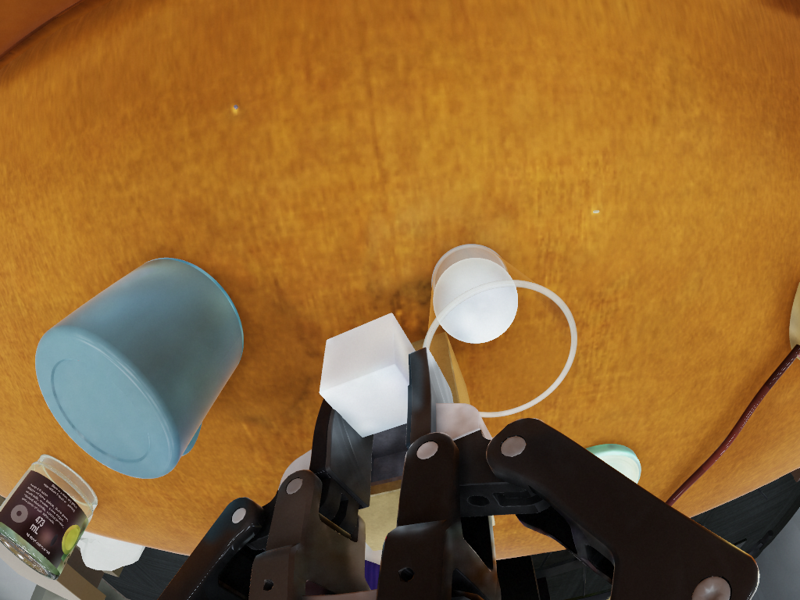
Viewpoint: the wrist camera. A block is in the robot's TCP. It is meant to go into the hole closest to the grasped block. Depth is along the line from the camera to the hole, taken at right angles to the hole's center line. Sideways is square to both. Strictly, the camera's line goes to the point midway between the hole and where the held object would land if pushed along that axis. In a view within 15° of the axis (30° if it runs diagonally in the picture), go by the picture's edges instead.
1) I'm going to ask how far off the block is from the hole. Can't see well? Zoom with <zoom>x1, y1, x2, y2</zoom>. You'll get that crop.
<zoom>270, 280, 530, 540</zoom>
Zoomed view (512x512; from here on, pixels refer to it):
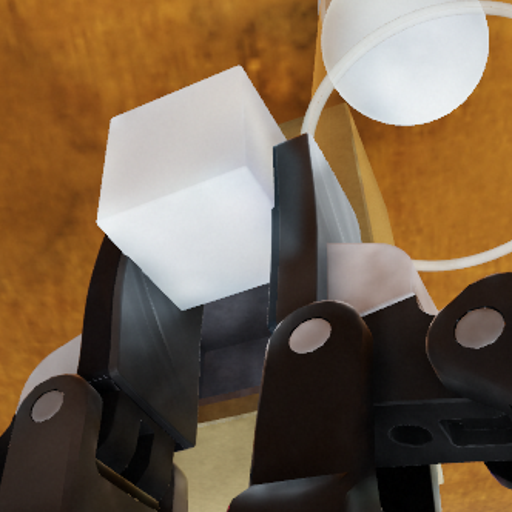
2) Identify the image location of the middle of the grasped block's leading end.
x=241, y=235
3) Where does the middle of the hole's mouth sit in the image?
x=234, y=339
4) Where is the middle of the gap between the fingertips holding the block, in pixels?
x=236, y=216
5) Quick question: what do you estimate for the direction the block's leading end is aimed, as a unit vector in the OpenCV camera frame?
[0.43, 0.74, 0.52]
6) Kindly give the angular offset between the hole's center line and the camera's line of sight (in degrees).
48 deg
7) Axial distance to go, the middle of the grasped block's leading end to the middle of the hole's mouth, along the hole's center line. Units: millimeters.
24 mm
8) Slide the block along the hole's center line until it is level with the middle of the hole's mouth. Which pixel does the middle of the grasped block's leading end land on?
x=289, y=326
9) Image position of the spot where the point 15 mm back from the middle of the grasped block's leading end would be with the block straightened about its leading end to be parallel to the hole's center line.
x=207, y=168
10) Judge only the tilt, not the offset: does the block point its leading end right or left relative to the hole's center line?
Right
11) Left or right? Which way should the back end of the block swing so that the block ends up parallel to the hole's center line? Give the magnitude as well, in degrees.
Right, 7 deg
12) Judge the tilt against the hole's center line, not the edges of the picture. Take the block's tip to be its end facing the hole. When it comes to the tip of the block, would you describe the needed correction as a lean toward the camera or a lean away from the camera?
Toward
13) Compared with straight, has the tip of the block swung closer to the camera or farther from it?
farther
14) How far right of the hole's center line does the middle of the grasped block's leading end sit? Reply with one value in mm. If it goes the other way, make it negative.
+10
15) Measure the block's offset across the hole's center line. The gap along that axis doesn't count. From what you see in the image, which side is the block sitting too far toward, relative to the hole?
The right
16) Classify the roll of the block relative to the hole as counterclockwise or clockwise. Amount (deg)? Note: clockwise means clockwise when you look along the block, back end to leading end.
Clockwise, 1 deg
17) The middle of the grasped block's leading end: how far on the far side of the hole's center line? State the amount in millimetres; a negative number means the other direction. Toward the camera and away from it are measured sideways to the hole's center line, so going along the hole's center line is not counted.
-4
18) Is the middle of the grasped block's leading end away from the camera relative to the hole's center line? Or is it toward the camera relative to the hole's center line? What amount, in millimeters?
Toward, 4 mm
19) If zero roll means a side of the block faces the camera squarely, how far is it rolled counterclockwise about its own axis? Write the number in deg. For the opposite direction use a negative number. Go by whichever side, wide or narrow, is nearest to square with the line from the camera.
-24
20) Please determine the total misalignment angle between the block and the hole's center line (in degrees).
10 deg
